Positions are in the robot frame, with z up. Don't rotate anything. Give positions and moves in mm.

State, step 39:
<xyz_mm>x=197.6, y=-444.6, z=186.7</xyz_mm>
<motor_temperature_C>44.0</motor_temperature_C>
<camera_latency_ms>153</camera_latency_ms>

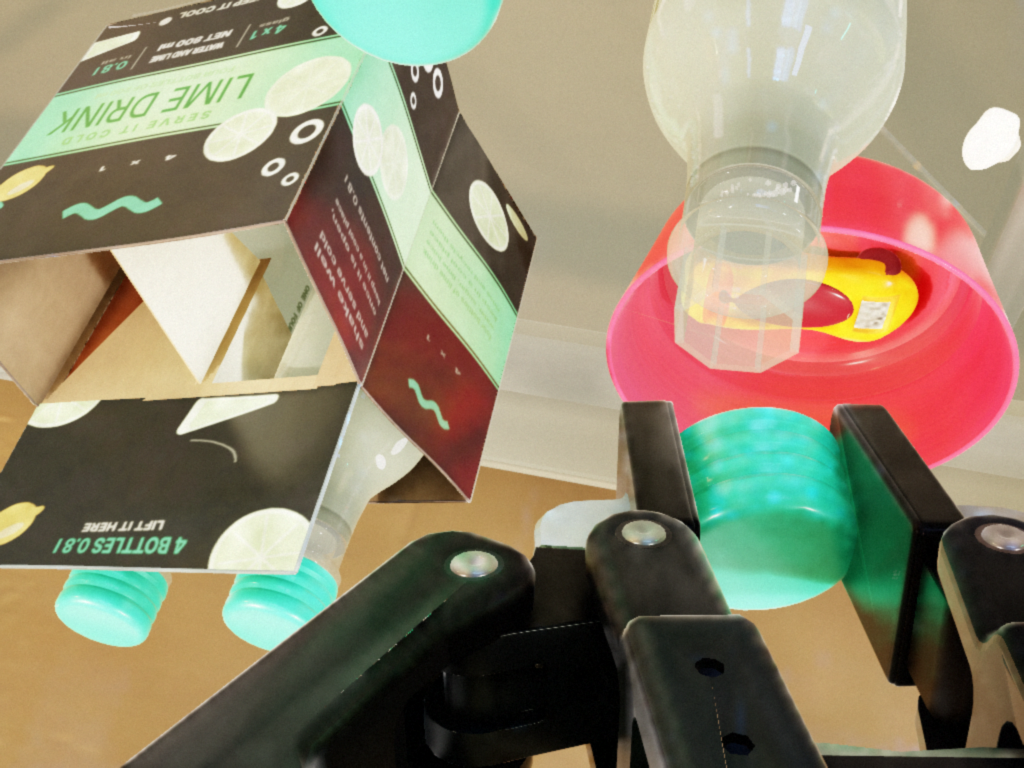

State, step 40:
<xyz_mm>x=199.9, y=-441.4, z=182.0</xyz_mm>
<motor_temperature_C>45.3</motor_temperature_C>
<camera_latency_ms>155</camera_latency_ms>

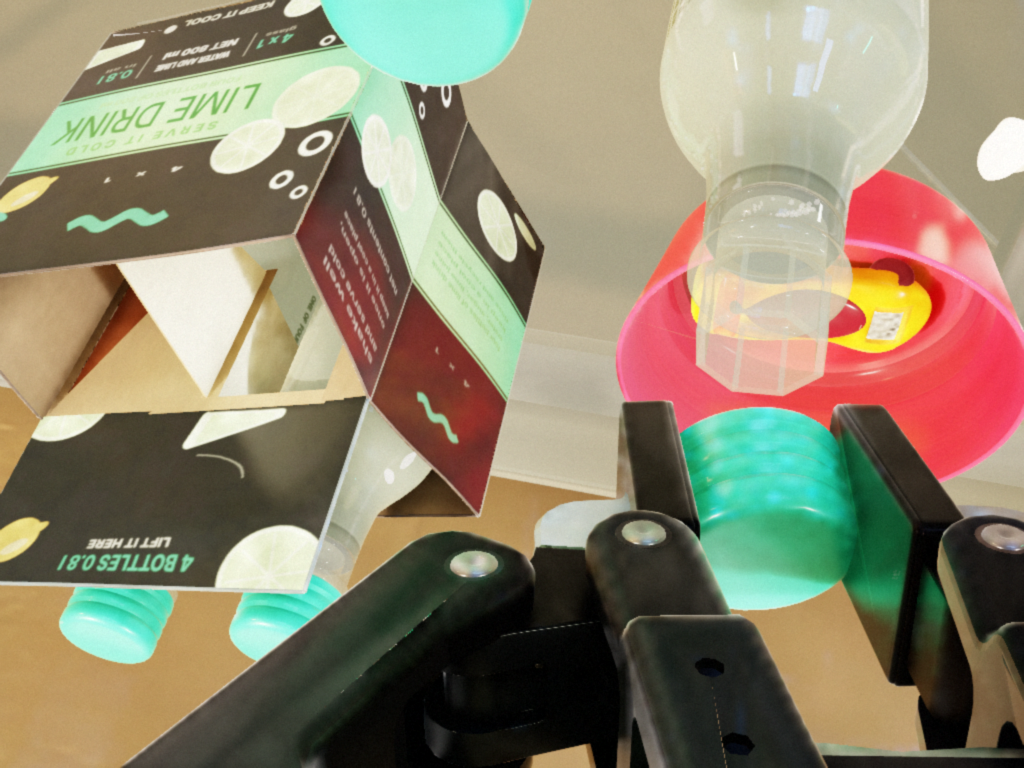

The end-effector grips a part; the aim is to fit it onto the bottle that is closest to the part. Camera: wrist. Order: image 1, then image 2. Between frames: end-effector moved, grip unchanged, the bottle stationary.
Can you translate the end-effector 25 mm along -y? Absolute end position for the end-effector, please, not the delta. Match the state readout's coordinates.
x=199.9, y=-466.4, z=182.0
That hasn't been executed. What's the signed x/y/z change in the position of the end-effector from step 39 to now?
x=2.3, y=3.2, z=-4.7
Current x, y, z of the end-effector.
x=199.9, y=-441.4, z=182.0
